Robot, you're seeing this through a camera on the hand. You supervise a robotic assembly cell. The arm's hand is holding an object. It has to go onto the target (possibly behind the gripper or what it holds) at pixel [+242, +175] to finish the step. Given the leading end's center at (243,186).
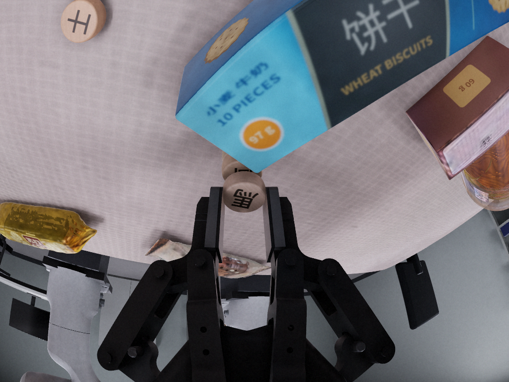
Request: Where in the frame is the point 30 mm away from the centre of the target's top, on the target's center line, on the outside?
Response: (244,219)

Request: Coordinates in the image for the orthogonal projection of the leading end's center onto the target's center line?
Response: (242,183)

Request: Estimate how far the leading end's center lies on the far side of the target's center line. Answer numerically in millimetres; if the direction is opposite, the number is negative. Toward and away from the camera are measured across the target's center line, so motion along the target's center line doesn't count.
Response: 3

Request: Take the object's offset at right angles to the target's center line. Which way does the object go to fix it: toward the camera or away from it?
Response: Toward the camera, 3 mm.

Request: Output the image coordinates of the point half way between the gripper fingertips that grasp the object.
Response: (244,205)

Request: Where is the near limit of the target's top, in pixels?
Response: (241,160)

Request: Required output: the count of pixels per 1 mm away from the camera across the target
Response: 1.1

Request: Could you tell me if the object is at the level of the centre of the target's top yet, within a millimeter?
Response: no

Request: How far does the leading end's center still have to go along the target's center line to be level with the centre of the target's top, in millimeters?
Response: 7 mm

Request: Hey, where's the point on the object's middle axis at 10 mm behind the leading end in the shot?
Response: (244,198)

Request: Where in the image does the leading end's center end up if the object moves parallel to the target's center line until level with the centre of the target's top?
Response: (243,178)

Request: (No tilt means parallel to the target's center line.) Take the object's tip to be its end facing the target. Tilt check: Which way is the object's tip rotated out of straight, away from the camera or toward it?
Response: The tip is rotated 9° away from the camera.

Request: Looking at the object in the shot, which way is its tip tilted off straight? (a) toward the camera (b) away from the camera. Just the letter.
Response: b

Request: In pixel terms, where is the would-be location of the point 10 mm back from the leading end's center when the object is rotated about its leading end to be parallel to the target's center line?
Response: (244,200)

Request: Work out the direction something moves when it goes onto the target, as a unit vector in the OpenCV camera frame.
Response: [-0.07, -0.80, 0.59]

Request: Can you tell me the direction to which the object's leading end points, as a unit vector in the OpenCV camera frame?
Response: [-0.05, -0.69, 0.72]
